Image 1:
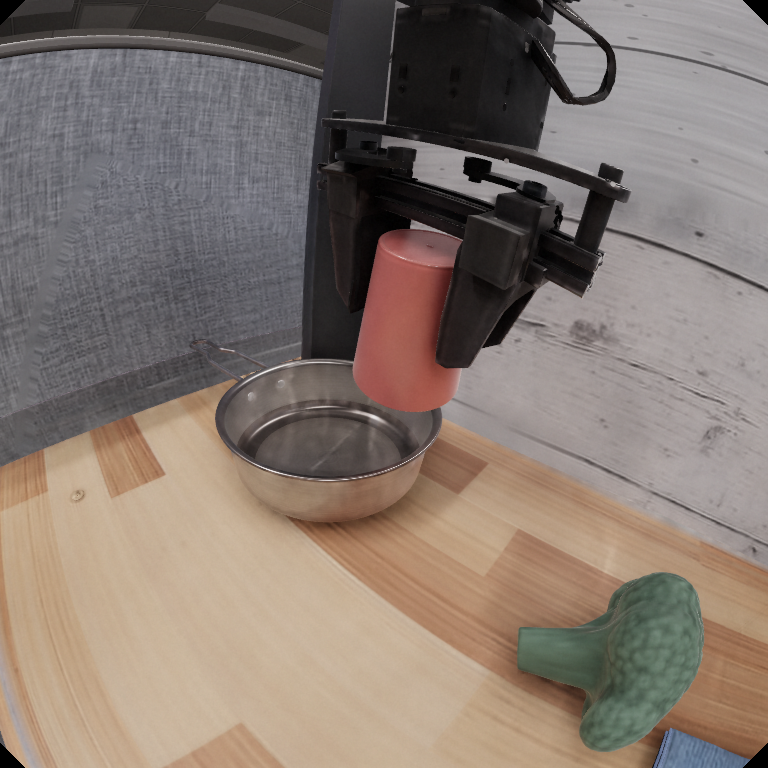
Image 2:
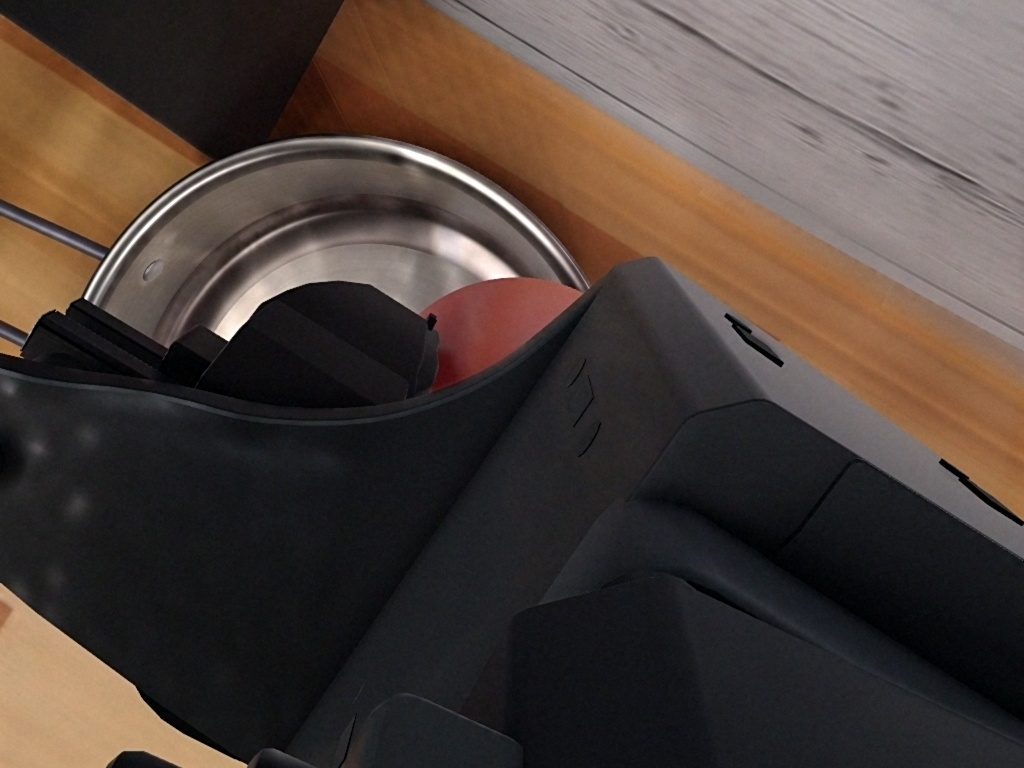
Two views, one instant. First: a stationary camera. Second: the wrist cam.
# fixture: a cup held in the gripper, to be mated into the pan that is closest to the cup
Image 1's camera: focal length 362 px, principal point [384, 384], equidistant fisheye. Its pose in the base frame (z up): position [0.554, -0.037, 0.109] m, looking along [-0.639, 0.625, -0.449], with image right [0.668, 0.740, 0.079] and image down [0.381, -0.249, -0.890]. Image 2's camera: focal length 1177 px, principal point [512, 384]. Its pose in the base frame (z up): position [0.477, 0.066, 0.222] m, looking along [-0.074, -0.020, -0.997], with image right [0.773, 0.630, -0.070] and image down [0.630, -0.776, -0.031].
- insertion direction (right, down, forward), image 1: [-0.08, 0.89, 0.45]
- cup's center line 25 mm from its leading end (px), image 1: [416, 319]
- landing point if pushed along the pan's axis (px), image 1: [401, 415]
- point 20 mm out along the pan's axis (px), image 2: [304, 424]
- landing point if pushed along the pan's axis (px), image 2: [524, 419]
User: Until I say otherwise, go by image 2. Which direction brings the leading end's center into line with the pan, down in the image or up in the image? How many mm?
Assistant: down, 0.7 mm
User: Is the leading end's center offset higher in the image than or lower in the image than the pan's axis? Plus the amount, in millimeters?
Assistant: higher, 0.7 mm
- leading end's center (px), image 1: [406, 373]
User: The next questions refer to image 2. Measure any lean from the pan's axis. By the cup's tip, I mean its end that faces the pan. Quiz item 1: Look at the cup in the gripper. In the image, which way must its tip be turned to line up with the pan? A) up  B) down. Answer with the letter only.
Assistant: B
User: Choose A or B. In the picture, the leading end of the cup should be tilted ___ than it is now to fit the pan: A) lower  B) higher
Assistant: A
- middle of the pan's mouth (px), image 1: [328, 405]
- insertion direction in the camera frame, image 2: [0.07, 0.03, 1.00]
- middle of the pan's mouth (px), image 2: [334, 424]
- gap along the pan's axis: 19.6 mm
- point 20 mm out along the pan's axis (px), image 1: [328, 362]
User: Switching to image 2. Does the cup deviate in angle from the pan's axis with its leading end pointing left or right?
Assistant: left
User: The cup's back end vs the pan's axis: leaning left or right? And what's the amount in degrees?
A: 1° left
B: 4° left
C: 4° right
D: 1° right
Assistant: C
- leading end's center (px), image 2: [516, 419]
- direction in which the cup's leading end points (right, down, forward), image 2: [0.00, -0.23, 0.97]
